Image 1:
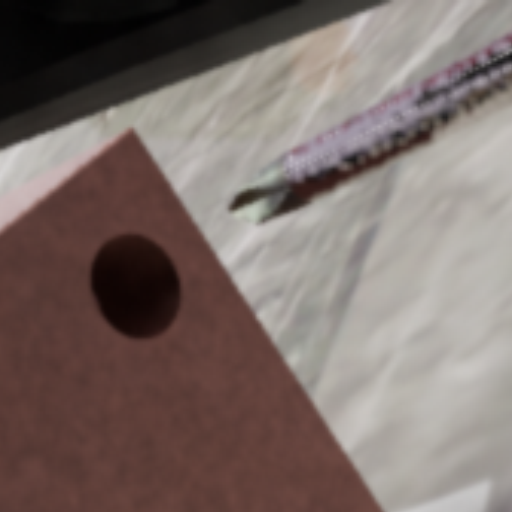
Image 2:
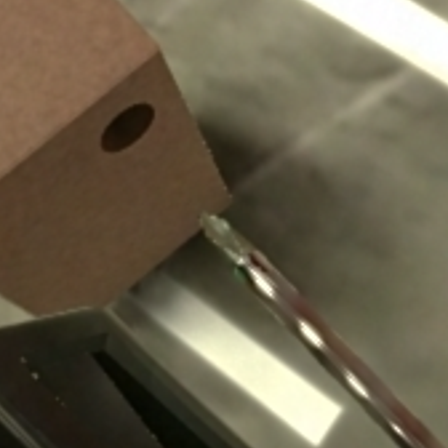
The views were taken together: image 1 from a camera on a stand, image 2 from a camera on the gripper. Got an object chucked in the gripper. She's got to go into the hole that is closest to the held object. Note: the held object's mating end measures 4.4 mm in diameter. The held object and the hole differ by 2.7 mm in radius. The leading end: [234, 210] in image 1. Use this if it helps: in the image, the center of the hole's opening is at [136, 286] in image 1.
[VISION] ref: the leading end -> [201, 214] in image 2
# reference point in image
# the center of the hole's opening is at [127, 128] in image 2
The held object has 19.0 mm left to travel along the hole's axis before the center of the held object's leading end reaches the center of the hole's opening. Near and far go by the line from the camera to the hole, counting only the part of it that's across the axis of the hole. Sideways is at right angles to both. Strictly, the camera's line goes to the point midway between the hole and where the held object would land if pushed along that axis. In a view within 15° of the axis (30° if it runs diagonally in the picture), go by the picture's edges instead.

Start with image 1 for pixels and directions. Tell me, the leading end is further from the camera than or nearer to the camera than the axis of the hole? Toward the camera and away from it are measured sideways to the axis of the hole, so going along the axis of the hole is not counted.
nearer
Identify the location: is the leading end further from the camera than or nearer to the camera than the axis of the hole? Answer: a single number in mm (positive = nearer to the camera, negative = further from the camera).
1
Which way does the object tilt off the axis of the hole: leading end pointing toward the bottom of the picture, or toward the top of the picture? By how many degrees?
down, 3°
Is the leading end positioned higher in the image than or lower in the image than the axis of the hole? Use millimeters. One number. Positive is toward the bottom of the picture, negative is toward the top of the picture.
-3
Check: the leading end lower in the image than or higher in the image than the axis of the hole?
higher
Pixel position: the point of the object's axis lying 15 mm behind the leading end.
[349, 151]
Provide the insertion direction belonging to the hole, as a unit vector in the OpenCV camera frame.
[-0.60, 0.05, 0.80]
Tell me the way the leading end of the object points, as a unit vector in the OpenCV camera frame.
[-0.60, 0.10, 0.79]
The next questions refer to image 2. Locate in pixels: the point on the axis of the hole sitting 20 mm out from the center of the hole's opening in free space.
[212, 225]
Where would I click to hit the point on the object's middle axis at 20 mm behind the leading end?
[296, 315]
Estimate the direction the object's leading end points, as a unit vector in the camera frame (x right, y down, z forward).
[-0.66, -0.70, 0.27]
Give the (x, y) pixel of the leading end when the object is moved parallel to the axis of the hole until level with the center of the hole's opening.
[119, 121]
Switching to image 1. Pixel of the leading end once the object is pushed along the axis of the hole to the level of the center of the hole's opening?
[114, 260]
